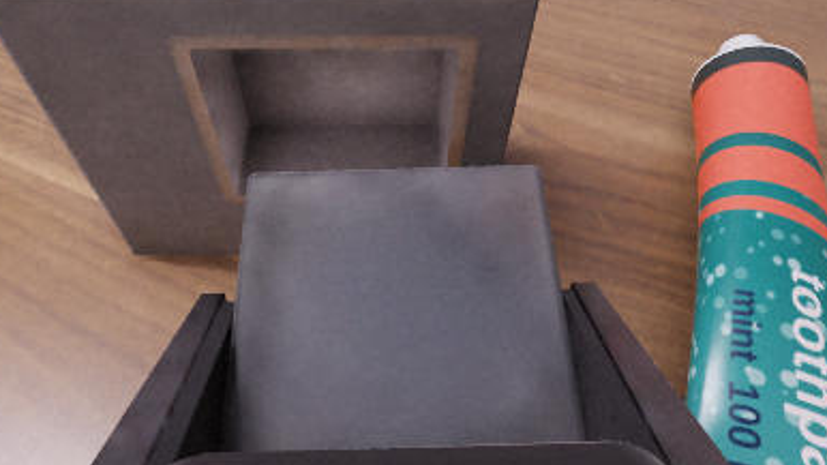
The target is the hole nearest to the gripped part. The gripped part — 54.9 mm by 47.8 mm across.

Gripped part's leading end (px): [395, 221]
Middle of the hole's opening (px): [333, 131]
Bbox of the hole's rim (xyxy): [187, 47, 460, 195]
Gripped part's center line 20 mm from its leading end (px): [398, 309]
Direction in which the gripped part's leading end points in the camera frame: [-0.03, -0.87, 0.49]
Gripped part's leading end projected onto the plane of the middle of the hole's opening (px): [394, 142]
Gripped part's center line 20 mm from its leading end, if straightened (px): [397, 303]
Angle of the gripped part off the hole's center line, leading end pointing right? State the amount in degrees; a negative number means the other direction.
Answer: -1
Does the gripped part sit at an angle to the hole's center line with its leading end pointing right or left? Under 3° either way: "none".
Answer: none
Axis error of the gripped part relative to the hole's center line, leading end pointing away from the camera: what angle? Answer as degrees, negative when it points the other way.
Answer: -10
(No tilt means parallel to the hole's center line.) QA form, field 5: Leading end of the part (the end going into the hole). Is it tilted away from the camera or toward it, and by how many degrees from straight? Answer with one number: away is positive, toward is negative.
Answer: -10°
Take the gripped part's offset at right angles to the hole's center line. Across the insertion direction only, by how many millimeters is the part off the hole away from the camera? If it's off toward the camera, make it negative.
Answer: +3 mm
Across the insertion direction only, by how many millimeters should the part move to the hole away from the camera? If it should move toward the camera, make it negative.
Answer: -3 mm
